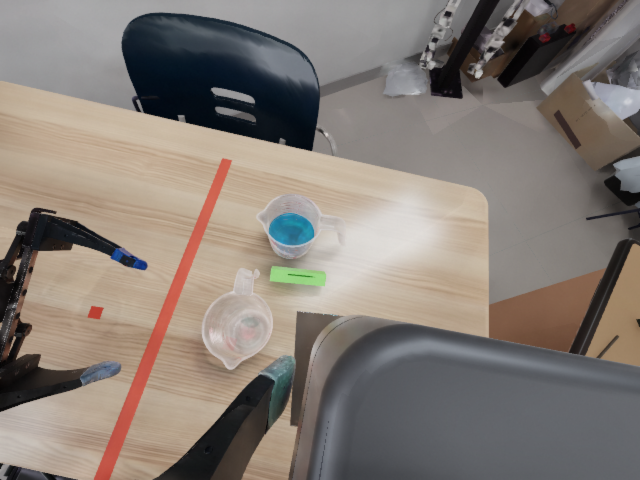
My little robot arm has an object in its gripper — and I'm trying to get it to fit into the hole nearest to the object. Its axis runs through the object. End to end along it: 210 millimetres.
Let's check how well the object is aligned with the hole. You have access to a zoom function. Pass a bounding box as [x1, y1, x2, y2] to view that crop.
[250, 250, 350, 350]
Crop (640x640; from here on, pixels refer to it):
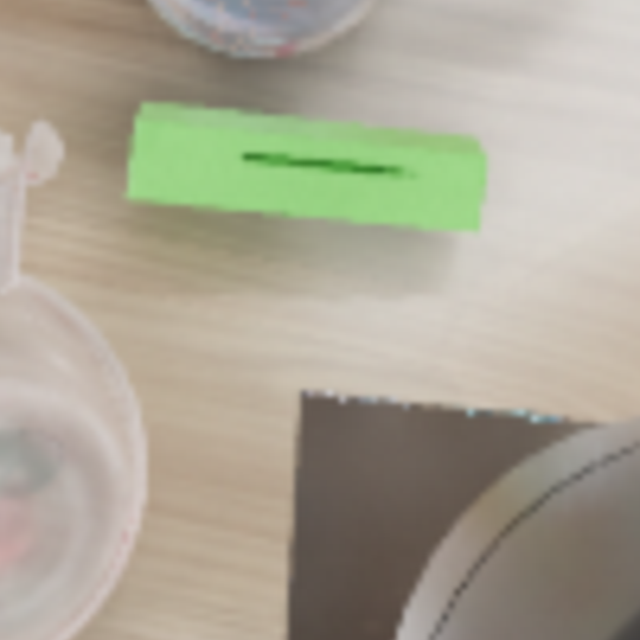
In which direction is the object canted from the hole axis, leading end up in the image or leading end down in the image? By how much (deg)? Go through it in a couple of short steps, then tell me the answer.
Leading end at (453, 407)
30 mm back along its center line: (474, 479)
If it were straight, that would be at (479, 481)
The difference has a component of 2.2 px up in the image
At about 7.76 px/mm, that's 2.2 / 7.76 = 0.3 mm
Its back end leans asin(0.3 / 30) = 1° that way, so its leading end points down in the image
Answer: down, 1°
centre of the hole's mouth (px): (330, 165)
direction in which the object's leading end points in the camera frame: [-0.09, -0.05, 0.99]
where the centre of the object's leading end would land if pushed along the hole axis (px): (362, 148)
